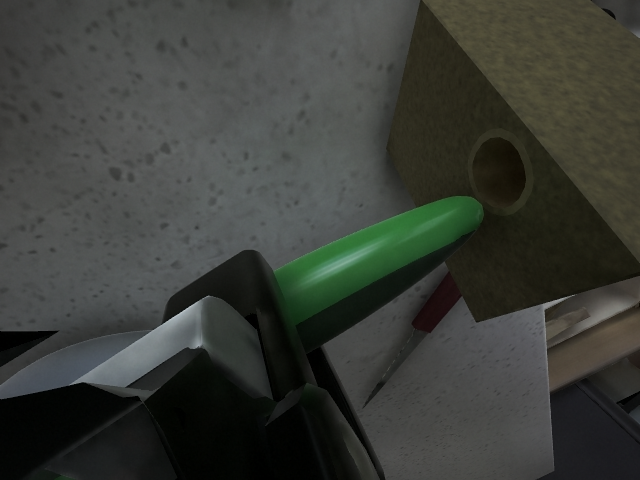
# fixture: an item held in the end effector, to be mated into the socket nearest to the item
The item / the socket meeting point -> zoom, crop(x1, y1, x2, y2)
crop(230, 50, 560, 380)
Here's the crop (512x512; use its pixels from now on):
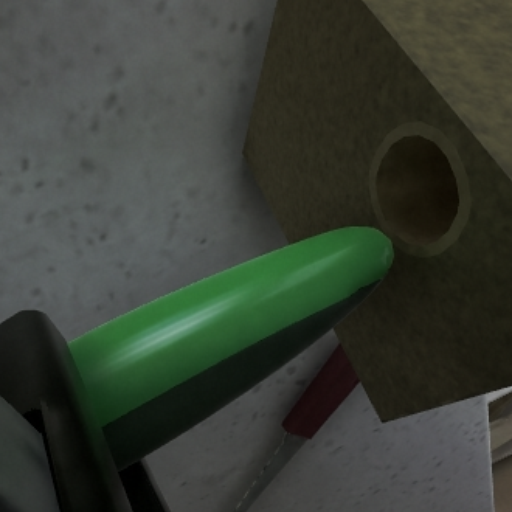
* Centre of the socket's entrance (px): x=412, y=192
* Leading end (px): x=384, y=240
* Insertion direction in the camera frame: [0.96, -0.28, 0.07]
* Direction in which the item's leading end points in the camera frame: [0.87, -0.49, 0.07]
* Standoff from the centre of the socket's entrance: 3.2 mm
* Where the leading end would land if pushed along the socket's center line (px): x=403, y=235
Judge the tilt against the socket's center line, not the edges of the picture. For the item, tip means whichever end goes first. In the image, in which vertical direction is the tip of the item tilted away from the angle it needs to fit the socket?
Up
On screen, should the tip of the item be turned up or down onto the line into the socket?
down
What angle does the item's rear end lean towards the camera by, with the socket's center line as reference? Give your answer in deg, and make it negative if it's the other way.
0
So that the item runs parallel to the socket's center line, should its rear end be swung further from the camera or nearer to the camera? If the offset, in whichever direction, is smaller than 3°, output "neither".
neither
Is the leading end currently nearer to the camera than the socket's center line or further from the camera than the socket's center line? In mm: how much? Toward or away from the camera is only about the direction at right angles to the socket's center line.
4.4 mm further
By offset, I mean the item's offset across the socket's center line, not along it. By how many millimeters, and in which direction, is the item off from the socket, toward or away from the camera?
4.4 mm away from the camera
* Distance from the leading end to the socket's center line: 7.3 mm
